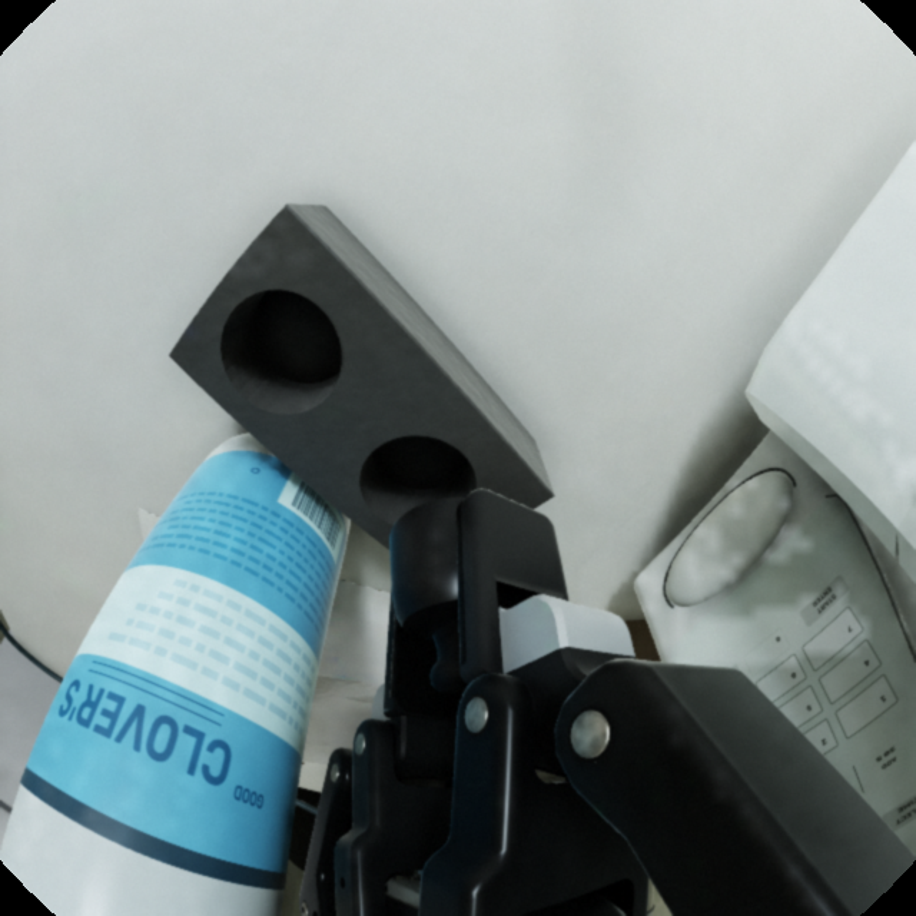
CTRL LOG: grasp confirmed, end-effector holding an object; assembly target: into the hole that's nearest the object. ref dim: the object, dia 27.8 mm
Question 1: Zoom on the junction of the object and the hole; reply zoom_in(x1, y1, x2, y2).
zoom_in(370, 350, 690, 670)
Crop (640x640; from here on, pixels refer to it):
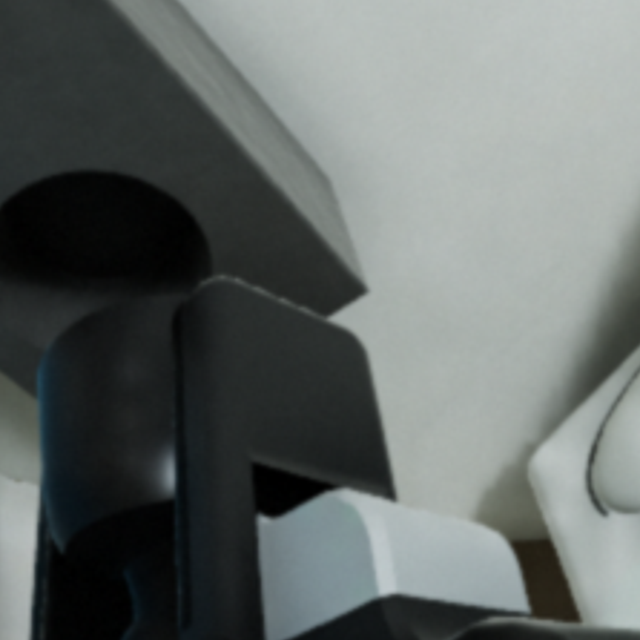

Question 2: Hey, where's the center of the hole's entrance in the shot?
(94, 273)

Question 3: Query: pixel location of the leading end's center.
(157, 362)

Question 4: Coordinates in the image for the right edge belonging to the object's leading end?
(273, 353)

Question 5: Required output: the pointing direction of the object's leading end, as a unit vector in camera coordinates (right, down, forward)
[-0.13, -0.73, 0.67]

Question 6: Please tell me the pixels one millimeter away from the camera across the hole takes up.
5.8

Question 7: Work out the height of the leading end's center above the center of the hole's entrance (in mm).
21.7

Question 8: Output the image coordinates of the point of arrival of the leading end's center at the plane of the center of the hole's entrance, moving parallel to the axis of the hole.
(155, 254)

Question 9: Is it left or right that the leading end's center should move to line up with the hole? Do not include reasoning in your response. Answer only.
left

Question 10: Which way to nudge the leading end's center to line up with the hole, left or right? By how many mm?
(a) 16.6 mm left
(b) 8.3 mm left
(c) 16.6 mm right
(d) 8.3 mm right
b

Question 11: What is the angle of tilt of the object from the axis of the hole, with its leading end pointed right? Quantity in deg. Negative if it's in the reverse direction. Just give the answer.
-7

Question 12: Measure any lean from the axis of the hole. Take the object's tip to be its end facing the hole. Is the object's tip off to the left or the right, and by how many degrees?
The left, 7°

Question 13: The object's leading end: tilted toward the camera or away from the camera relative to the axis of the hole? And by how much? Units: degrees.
15 degrees toward

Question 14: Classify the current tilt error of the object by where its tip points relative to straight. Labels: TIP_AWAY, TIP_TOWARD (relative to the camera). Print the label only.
TIP_TOWARD

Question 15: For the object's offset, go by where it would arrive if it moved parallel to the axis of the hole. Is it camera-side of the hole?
Yes.

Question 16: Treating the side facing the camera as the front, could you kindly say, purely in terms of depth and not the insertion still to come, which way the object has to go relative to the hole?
Toward the back
